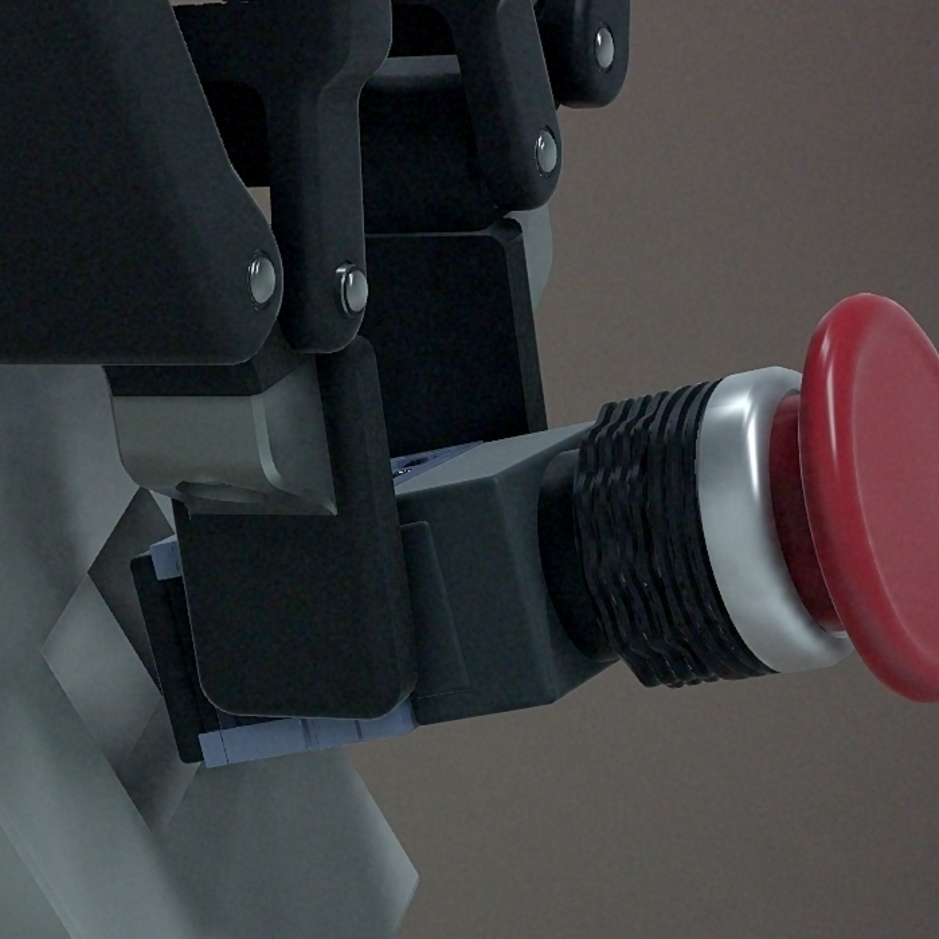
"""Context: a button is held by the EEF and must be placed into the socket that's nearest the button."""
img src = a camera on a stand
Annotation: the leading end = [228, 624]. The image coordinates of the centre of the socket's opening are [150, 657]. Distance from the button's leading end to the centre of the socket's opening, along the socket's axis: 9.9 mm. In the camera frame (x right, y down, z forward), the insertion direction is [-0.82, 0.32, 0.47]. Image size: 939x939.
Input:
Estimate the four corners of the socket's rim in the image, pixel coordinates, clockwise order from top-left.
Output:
[143, 480], [252, 663], [158, 843], [39, 650]
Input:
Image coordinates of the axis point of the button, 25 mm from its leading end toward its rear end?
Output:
[441, 584]
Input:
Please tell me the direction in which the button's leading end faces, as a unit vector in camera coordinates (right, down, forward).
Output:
[-0.85, 0.18, 0.49]
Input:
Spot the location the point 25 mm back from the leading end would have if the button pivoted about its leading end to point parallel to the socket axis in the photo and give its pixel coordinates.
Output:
[433, 548]
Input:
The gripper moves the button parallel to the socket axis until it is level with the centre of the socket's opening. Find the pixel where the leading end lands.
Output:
[149, 653]
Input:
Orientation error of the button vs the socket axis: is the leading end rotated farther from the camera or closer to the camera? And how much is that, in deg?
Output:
1° farther
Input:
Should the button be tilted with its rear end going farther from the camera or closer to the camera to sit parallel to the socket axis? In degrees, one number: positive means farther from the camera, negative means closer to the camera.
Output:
+1
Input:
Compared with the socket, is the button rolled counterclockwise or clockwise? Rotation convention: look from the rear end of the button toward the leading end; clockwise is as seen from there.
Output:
Clockwise
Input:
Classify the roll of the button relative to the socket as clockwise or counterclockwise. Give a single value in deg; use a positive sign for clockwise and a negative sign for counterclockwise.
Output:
+18
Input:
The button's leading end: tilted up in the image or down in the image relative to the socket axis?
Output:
Up
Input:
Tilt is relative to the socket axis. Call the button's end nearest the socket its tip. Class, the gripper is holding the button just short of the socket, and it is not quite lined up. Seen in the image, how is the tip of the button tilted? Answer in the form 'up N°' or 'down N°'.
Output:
up 8°
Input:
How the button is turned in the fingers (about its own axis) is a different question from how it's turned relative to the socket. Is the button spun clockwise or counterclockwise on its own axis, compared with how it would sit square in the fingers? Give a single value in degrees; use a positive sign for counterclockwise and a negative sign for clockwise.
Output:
-7
